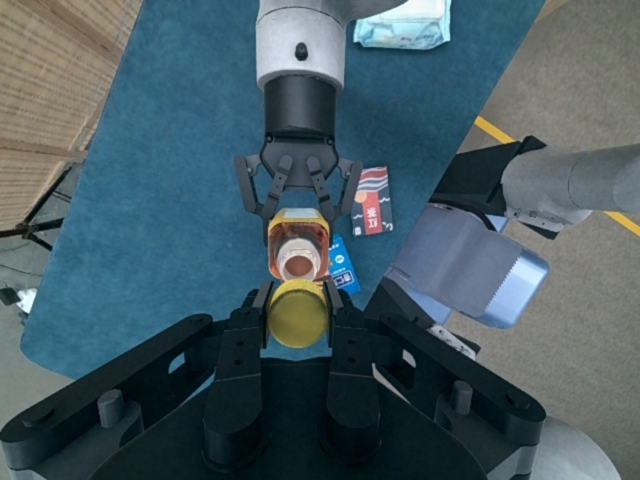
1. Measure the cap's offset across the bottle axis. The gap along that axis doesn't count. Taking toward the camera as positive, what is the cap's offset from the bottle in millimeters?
-9.5 mm
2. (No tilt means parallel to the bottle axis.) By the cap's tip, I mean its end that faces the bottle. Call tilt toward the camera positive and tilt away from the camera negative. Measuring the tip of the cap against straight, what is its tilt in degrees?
-3.7°
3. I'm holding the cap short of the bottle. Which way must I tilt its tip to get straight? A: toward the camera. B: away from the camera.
A
